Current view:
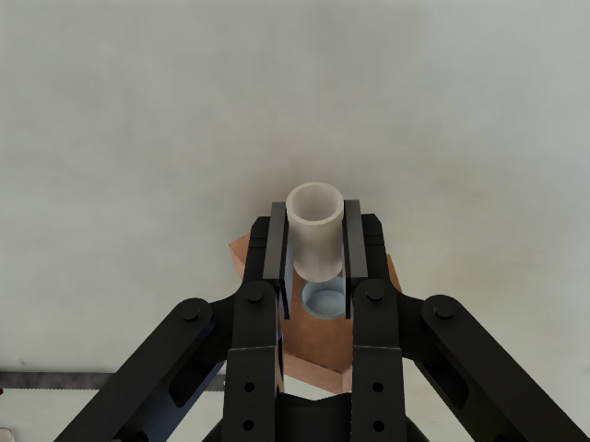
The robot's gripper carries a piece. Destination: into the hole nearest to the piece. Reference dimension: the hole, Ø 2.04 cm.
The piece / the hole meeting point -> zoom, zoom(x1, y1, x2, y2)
zoom(180, 160, 380, 360)
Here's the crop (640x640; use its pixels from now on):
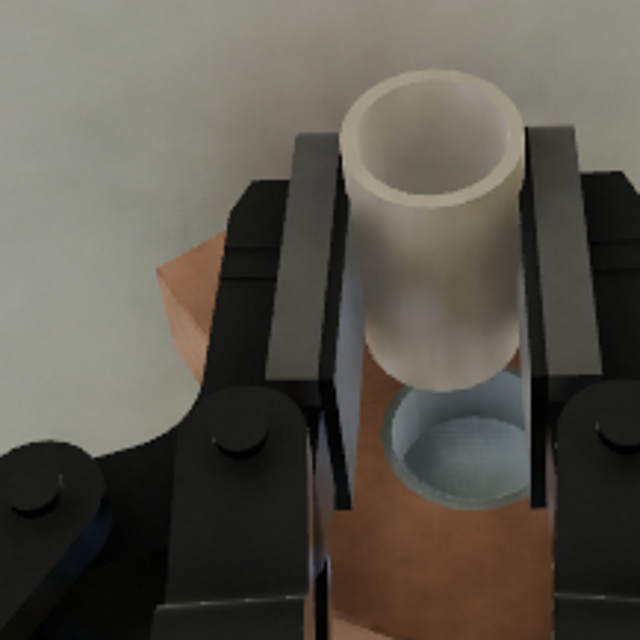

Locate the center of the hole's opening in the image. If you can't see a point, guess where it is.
(473, 431)

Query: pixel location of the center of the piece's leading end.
(443, 323)

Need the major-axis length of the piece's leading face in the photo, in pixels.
159

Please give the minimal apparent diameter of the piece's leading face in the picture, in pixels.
131

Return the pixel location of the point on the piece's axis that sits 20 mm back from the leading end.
(436, 220)

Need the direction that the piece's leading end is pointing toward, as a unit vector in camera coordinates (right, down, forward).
[0.07, 0.64, 0.77]

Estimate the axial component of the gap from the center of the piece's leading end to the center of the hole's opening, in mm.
14.9

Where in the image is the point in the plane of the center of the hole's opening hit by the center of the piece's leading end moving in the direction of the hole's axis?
(447, 398)

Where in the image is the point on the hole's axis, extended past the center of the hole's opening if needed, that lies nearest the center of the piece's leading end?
(470, 356)

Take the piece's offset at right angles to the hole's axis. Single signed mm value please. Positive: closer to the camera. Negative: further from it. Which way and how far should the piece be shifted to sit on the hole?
5.2

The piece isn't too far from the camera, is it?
Yes, it is.

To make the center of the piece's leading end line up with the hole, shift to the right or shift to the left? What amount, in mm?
3.1 mm right

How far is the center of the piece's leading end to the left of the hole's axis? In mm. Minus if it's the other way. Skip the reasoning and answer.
3.1

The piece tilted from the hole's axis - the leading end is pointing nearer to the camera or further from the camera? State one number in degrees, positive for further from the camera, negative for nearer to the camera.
5

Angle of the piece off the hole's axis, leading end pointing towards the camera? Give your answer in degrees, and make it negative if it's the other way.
-5
